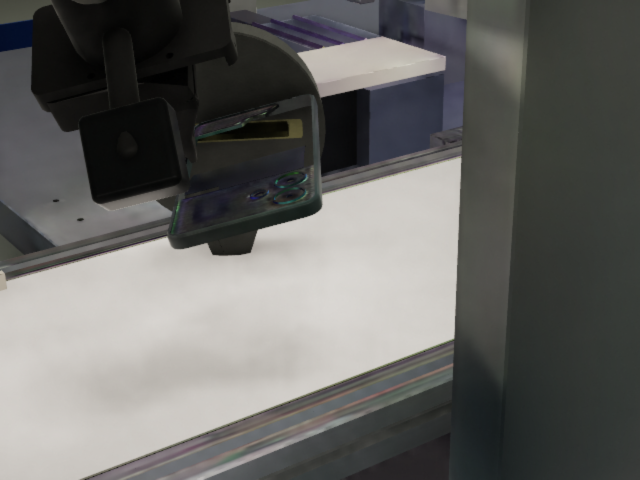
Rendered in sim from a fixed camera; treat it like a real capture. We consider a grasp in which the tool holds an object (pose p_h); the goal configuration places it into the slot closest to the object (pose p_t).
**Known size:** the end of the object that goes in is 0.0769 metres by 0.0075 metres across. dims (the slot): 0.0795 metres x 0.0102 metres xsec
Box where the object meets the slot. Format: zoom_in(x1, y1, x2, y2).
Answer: zoom_in(30, 0, 420, 390)
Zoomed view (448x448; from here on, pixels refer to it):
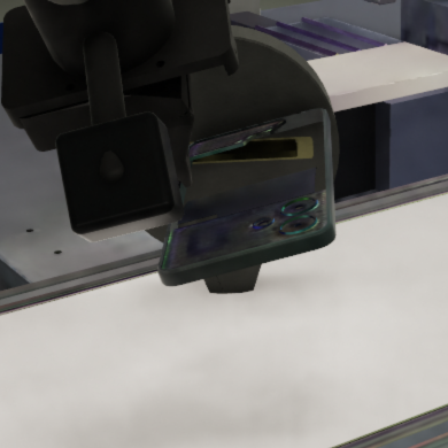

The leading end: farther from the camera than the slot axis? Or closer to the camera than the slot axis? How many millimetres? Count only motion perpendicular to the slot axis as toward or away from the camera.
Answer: closer, 12.8 mm

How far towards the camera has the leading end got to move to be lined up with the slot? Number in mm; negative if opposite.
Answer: -12.8

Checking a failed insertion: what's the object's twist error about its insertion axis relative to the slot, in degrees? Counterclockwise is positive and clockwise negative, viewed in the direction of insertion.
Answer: 14°

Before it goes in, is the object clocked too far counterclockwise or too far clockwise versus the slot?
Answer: counterclockwise

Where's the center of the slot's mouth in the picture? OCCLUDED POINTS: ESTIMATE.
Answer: (222, 151)

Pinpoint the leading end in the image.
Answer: (258, 130)

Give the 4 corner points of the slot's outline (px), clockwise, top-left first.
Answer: (147, 146), (296, 138), (297, 156), (149, 164)

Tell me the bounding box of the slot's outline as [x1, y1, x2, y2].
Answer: [147, 138, 297, 164]

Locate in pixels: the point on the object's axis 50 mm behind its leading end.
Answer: (254, 160)

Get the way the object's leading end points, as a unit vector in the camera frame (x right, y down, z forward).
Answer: [-0.02, -0.40, 0.92]

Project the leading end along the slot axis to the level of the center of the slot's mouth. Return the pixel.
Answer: (258, 127)

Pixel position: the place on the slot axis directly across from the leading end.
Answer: (222, 154)
